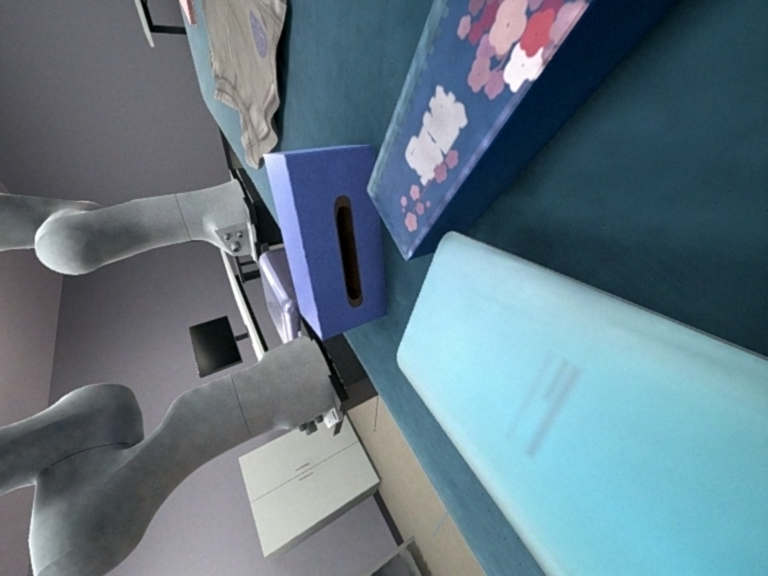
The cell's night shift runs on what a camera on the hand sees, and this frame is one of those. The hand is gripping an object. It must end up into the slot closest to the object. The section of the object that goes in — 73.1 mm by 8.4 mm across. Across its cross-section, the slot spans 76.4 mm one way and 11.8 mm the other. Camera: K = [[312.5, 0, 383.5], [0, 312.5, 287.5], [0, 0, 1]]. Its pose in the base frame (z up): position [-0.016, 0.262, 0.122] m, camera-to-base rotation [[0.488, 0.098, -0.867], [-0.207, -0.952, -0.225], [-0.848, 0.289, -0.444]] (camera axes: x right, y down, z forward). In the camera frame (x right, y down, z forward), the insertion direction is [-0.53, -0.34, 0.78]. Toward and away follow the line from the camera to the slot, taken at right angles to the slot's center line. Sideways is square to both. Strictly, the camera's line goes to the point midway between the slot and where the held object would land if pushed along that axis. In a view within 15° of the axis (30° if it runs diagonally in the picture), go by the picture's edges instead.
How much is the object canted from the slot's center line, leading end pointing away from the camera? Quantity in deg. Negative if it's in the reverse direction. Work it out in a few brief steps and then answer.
Leading end at (420, 299)
50 mm back along its center line: (487, 355)
If it were straight, that would be at (503, 349)
The difference has a component of 8.8 px towards the camera
At about 1.43 px/mm, that's 8.8 / 1.43 = 6.2 mm
Its back end leans asin(6.2 / 50) = 7° that way, so its leading end points away from the camera
Final answer: 7
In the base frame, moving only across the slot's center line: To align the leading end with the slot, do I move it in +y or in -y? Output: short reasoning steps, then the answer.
Move down in the image ≈ -0.1 mm, along [-0.19, -0.72, 0.67]
Move away from the camera ≈ 12.1 mm, along [-0.17, -0.65, -0.74]
y: -0.1 × -0.72 + 12.1 × -0.65 = -7.8 mm
Final answer: -y
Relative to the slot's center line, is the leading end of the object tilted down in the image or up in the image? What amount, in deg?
6° up
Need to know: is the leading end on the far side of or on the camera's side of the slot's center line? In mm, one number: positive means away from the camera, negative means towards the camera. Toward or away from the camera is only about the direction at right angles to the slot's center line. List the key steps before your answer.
Leading end at (420, 299), slot at (349, 256)
Gap along the axis ≈ 101.6 mm
Pushed straight in, it lands at (337, 249)
Its miss has a component of 14.1 px towards the camera
Scale that way ≈ 1.16 px/mm
Offset = 14.1 / 1.16 = 12.2 mm
Final answer: -12.2
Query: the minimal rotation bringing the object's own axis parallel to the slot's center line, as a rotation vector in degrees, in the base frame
[2, 9, -1]
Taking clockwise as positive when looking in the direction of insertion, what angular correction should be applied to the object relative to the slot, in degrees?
-25°
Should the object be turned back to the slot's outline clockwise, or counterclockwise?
counterclockwise
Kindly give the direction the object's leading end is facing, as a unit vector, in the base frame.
[-0.96, 0.25, -0.16]
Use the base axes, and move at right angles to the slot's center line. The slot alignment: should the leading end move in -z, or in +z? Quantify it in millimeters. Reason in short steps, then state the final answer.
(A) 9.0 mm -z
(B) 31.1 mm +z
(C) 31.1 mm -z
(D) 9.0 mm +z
Move down in the image ≈ -0.1 mm, along [-0.19, -0.72, 0.67]
Move away from the camera ≈ 12.1 mm, along [-0.17, -0.65, -0.74]
z: -0.1 × 0.67 + 12.1 × -0.74 = -9.0 mm
Final answer: A
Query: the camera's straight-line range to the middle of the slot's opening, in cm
24.4 cm
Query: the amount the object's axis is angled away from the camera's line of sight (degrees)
39
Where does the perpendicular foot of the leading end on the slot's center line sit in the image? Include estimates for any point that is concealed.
(434, 307)
